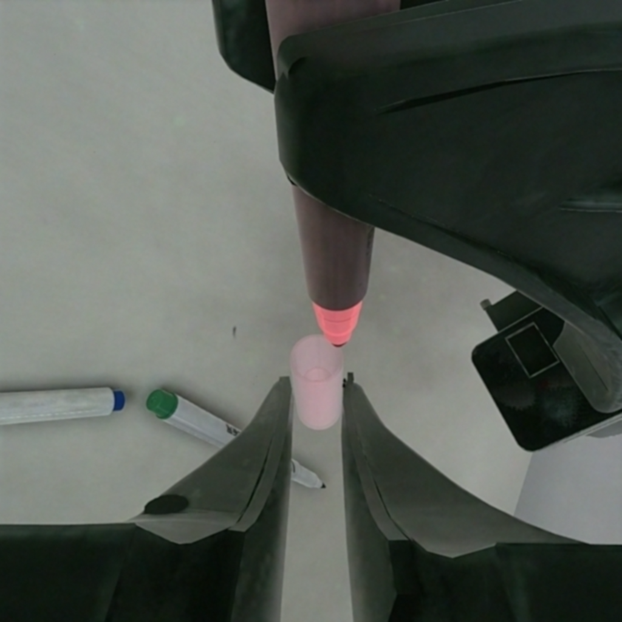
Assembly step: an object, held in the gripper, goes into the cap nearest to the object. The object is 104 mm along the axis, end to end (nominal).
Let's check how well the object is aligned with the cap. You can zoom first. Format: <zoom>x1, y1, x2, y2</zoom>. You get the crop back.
<zoom>280, 270, 420, 410</zoom>
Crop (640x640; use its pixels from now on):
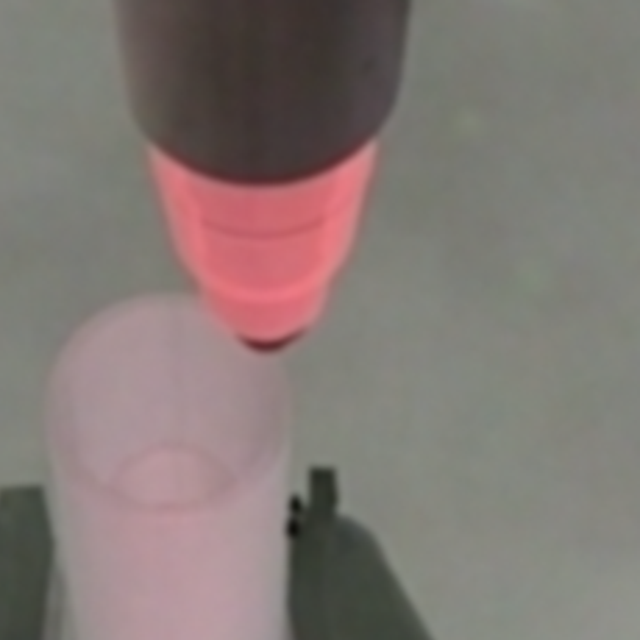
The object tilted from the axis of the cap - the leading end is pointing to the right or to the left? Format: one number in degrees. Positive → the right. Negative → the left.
+1
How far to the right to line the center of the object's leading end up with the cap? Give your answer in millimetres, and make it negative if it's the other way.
-5.2
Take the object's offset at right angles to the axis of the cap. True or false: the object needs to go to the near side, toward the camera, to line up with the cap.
True
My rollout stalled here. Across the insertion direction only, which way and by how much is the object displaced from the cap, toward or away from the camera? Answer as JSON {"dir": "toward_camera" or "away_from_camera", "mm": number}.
{"dir": "away_from_camera", "mm": 2.3}
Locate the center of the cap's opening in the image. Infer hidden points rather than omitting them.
[167, 403]
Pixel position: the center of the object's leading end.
[270, 336]
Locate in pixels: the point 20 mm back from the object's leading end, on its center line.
[268, 142]
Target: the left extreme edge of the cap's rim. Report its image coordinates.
[61, 402]
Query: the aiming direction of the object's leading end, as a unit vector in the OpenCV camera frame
[0.05, 0.47, 0.88]
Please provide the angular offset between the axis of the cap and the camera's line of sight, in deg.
22
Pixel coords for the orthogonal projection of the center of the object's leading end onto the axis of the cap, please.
[166, 378]
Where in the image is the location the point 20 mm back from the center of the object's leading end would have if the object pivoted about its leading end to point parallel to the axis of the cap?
[280, 142]
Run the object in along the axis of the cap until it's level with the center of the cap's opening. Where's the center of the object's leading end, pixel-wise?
[268, 362]
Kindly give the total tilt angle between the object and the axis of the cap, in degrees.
1
